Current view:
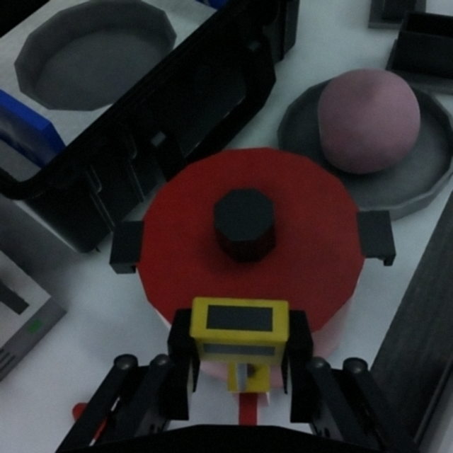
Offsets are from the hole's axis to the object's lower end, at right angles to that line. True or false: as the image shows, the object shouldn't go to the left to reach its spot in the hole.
True
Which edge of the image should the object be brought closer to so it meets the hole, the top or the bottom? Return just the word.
top
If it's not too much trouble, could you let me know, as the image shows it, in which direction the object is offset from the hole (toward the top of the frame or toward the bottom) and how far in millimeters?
Toward the bottom of the frame, 9.0 mm
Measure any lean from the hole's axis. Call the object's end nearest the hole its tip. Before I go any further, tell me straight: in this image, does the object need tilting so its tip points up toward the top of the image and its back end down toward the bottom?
Yes
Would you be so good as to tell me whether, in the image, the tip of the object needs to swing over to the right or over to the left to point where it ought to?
It needs to swing 5° over to the right.
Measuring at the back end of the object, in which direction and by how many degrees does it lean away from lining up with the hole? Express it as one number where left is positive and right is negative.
-5°
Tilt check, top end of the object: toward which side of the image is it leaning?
Right
